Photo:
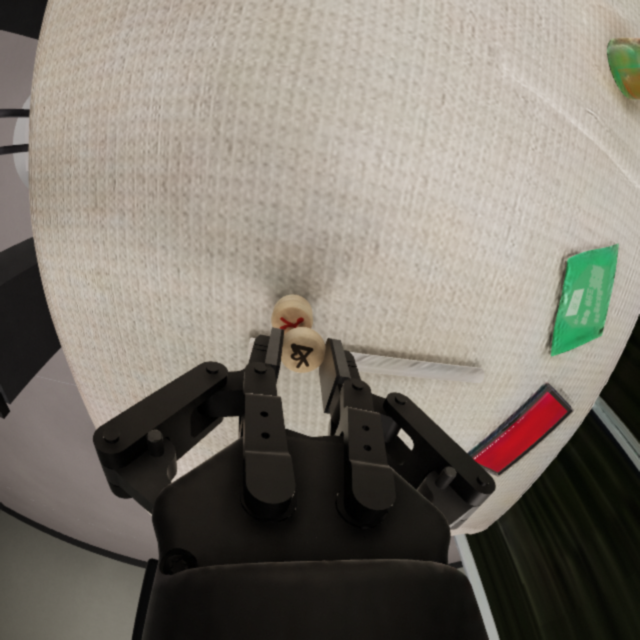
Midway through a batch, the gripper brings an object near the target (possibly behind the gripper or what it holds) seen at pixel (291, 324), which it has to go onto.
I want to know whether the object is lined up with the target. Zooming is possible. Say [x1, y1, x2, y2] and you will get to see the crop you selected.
[240, 280, 350, 390]
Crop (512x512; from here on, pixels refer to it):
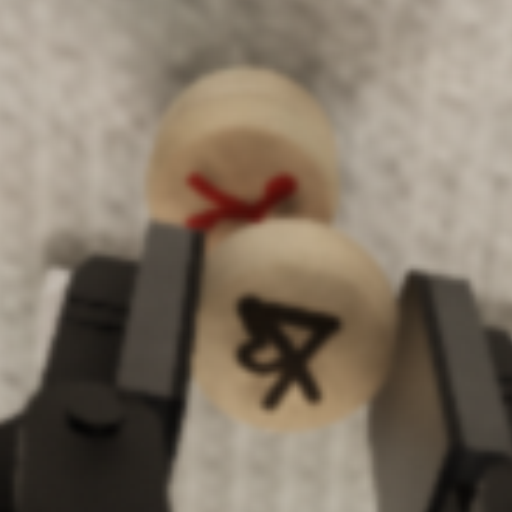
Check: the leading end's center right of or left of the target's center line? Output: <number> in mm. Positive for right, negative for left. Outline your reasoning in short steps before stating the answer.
Leading end at (288, 301), target at (241, 209)
Gap along the axis ≈ 15.8 mm
Pushed straight on, it lands at (288, 234)
Its miss has a component of 47.1 px right
Scale that way ≈ 7.85 px/mm
Offset = 47.1 / 7.85 = 6.0 mm
Answer: 6.0
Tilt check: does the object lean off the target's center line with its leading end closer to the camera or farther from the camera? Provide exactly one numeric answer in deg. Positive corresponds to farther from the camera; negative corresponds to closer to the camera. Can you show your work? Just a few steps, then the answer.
If it were straight, the object would be seen about 33° from end-on
It's seen about 31° from end-on
Its rear end leans 33 - 31 = 2° closer to the camera, so its leading end points farther from the camera
Answer: 2
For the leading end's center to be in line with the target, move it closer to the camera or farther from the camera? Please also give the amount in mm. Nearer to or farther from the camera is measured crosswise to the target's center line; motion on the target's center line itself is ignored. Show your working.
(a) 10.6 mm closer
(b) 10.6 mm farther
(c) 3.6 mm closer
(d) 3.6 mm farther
Leading end at (288, 301), target at (241, 209)
Gap along the axis ≈ 15.8 mm
Pushed straight on, it lands at (288, 234)
Its miss has a component of 24.7 px farther from the camera
Scale that way ≈ 6.82 px/mm
Offset = 24.7 / 6.82 = 3.6 mm
Answer: c
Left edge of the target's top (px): (149, 207)
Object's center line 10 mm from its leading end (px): (289, 347)
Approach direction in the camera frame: [-0.05, -0.47, 0.88]
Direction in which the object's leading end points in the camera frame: [-0.06, -0.45, 0.89]
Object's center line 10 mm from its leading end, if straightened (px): (289, 349)
